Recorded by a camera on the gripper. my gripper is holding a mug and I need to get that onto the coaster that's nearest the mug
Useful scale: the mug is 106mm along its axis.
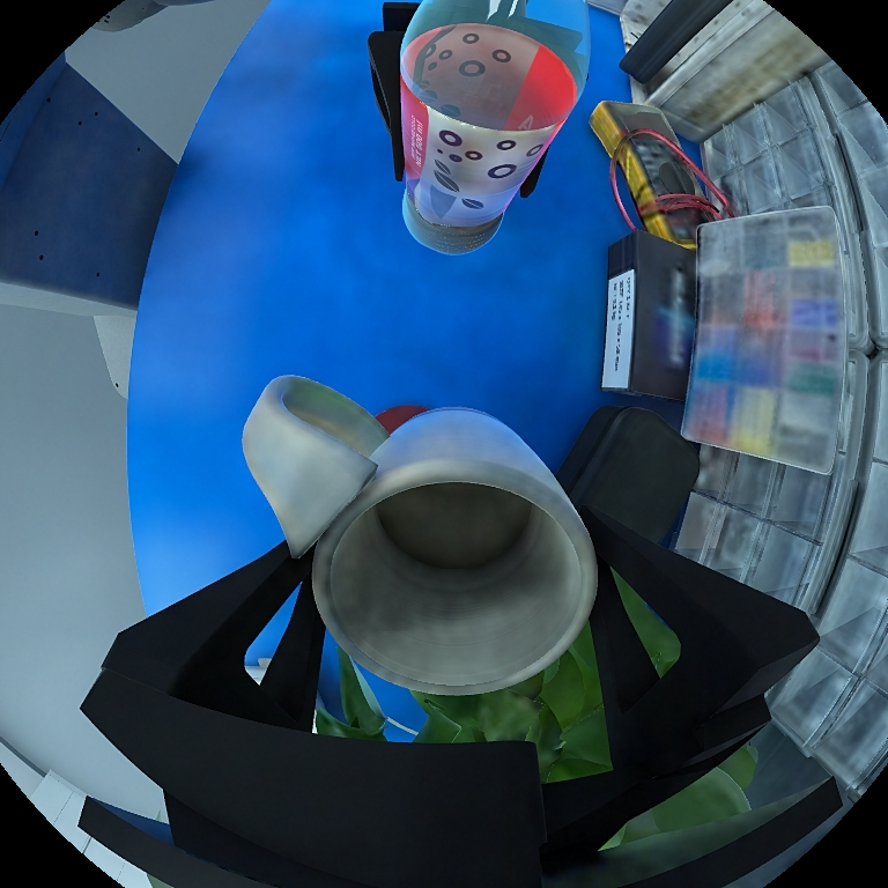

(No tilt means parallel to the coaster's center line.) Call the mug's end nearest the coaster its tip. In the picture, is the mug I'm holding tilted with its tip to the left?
No

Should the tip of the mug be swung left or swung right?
It should be swung left.

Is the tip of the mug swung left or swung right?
It's swung right.

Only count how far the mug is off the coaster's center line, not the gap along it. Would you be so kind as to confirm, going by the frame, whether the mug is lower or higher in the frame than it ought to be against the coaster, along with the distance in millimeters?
Higher, 9.8 mm

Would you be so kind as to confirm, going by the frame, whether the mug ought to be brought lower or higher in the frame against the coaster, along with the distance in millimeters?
Lower, 9.8 mm

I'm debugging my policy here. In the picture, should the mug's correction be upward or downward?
Downward

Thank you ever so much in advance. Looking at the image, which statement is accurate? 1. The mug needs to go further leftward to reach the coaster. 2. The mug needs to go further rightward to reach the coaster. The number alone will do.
1

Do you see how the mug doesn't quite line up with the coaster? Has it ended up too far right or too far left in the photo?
It's ended up too far right.

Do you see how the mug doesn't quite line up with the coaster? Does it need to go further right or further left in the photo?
It needs to go further left.
